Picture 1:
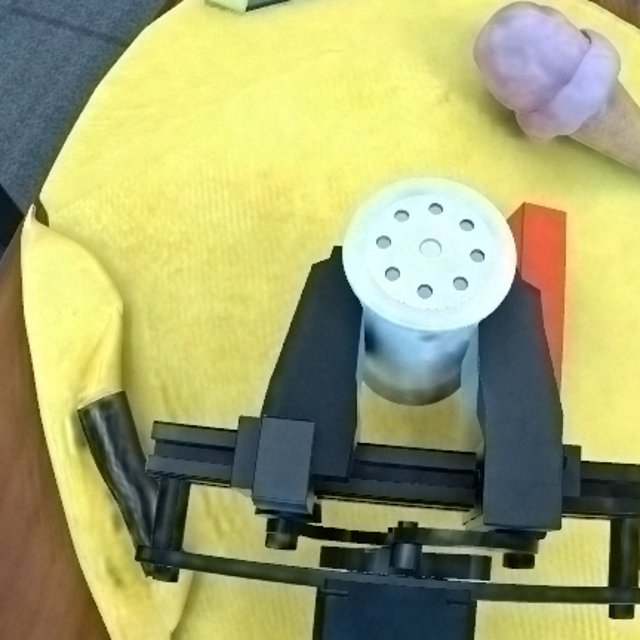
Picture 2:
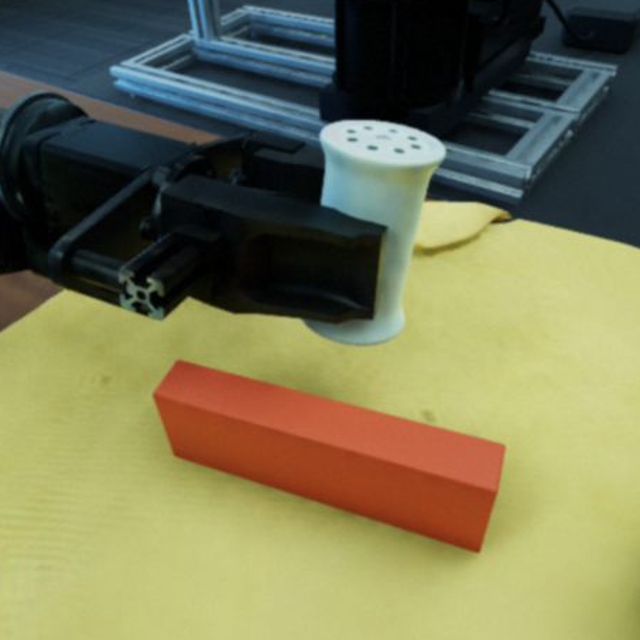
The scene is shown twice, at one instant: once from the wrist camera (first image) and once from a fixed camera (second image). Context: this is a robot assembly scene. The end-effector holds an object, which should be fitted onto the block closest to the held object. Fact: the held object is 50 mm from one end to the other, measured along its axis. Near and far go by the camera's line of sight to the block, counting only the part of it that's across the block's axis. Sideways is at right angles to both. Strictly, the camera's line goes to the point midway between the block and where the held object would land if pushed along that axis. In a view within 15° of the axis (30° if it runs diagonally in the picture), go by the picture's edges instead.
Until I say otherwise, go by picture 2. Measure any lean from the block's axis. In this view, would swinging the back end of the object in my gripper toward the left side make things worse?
No
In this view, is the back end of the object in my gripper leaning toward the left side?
No
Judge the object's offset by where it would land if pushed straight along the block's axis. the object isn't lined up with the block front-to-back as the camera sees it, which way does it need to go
forward, toward the camera
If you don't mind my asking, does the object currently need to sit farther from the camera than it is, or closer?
closer
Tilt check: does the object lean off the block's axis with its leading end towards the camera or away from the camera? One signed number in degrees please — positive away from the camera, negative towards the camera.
-8
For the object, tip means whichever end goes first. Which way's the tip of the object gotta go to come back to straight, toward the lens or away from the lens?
Away
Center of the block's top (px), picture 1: [539, 358]
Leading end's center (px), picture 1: [413, 346]
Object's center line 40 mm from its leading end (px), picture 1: [426, 273]
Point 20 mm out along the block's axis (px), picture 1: [575, 342]
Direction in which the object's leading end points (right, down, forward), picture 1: [-0.05, 0.29, 0.96]
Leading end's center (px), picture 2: [350, 315]
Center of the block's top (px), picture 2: [317, 417]
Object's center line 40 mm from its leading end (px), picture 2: [376, 178]
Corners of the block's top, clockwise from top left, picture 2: [176, 357], [507, 443], [498, 493], [149, 393]
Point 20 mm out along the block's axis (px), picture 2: [313, 360]
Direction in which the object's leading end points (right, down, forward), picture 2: [-0.10, 0.82, 0.57]
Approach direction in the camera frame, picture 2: [0.07, 0.73, 0.68]
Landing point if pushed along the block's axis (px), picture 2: [350, 323]
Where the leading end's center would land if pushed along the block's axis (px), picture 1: [410, 348]
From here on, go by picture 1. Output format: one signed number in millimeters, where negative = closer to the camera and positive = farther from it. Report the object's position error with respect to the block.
-28.8
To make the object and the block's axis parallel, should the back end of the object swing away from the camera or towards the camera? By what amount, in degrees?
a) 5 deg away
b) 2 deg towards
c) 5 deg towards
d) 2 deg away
a
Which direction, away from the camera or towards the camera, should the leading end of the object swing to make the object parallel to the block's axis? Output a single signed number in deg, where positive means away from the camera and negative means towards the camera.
-5
